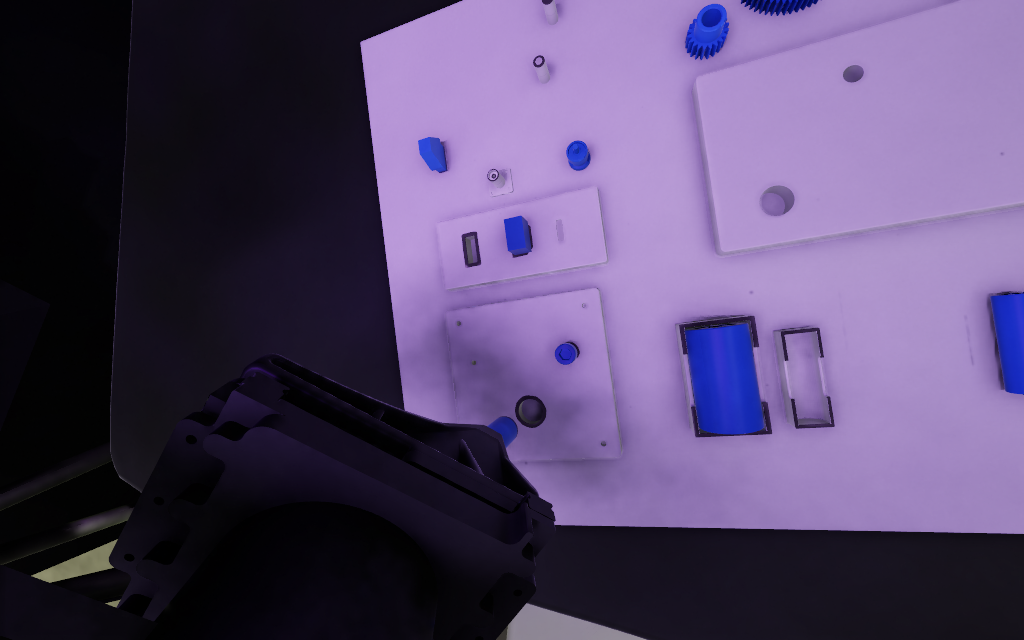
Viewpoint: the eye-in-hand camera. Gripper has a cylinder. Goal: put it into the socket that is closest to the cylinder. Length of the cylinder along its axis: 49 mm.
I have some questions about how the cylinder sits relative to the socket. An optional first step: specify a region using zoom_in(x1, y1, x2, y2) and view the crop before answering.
zoom_in(480, 360, 580, 460)
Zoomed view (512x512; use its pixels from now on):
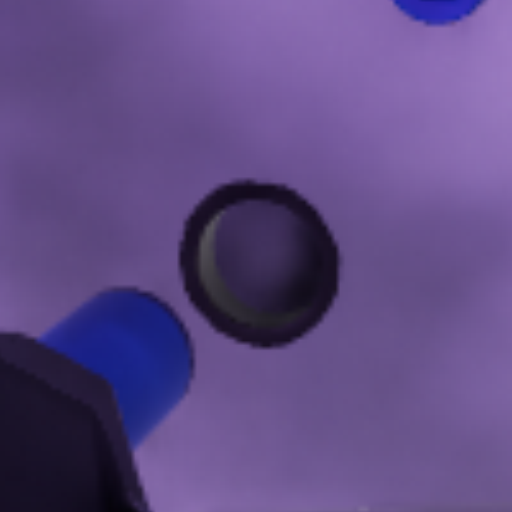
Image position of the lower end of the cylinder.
(130, 354)
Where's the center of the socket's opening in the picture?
(259, 264)
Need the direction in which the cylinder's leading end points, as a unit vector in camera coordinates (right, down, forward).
[0.31, -0.02, 0.95]
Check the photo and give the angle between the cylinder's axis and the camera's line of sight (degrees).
25.0
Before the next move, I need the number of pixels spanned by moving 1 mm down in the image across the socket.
7.5
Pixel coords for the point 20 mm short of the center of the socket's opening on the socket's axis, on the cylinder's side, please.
(219, 302)
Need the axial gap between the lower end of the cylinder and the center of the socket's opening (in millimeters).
32.9
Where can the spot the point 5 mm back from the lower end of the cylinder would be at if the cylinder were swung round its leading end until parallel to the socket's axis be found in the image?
(116, 366)
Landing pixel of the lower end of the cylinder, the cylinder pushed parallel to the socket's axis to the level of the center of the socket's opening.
(205, 286)
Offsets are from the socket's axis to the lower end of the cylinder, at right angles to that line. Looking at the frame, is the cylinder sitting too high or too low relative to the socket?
Too low
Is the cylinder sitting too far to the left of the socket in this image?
Yes
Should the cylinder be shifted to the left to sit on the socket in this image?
No
